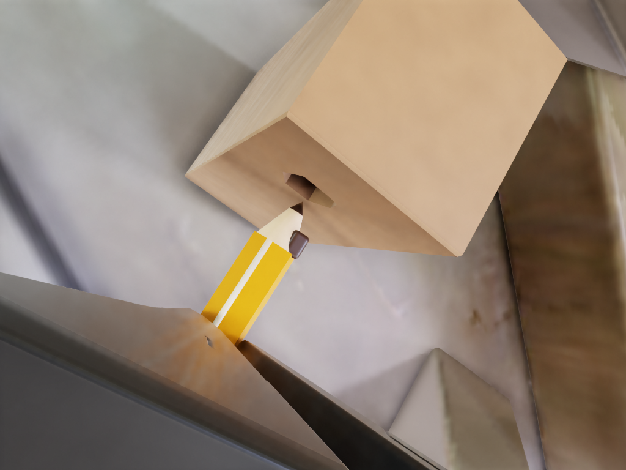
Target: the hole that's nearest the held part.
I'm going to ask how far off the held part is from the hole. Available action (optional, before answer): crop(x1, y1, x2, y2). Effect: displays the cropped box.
crop(170, 150, 380, 360)
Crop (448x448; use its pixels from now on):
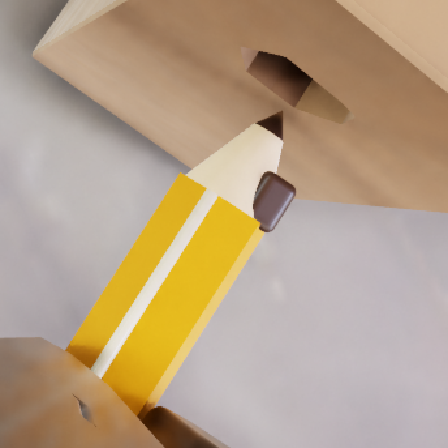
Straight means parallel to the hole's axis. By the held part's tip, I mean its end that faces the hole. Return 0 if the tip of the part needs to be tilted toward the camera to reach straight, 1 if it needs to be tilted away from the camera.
1
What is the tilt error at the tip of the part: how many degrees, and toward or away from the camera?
6.9° toward the camera
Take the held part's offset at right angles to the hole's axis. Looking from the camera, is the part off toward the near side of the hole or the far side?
Far side
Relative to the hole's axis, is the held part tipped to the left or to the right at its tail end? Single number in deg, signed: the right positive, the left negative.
-0.2
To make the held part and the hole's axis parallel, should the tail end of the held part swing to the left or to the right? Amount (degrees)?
0.2° right
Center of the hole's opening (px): [294, 86]
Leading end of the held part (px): [282, 110]
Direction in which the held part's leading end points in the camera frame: [0.53, -0.84, 0.09]
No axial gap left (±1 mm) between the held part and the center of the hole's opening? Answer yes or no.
Yes
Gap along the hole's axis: 0 mm
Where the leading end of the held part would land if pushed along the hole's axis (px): [282, 110]
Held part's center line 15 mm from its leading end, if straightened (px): [196, 247]
